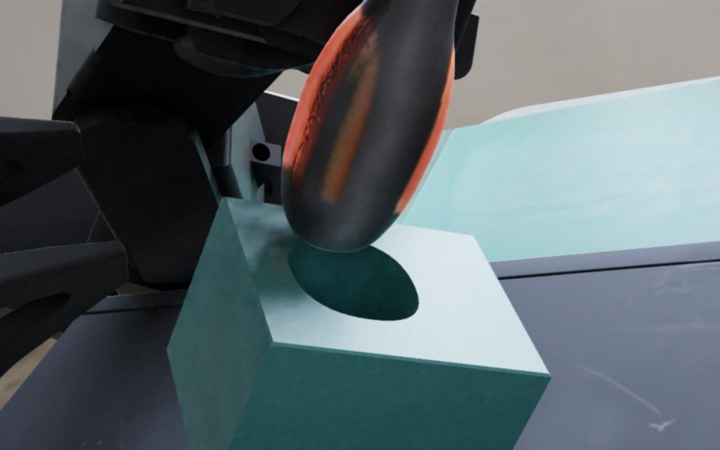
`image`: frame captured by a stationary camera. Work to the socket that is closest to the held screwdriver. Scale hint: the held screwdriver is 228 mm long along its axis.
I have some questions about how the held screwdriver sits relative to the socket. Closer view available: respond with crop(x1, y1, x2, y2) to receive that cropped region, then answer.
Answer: crop(60, 0, 480, 420)
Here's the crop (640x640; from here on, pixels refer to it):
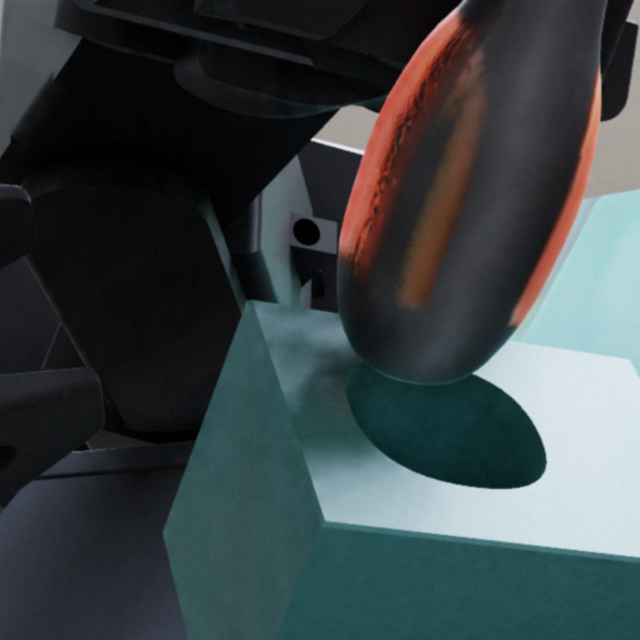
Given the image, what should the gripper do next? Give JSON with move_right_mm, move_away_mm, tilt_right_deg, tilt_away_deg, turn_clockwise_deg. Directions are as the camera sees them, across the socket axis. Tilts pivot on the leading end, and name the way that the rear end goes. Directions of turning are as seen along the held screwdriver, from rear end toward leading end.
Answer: {"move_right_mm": 10.3, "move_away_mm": -2.9, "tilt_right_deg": 1, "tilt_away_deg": -7, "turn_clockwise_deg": 0}
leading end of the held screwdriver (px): (398, 362)
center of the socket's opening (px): (446, 421)
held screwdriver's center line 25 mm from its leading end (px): (454, 218)
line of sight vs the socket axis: 59°
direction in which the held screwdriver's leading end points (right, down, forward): [-0.34, 0.86, 0.38]
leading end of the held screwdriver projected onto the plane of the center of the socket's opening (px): (389, 386)
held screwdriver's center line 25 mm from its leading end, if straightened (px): (454, 227)
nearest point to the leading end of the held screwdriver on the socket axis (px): (456, 397)
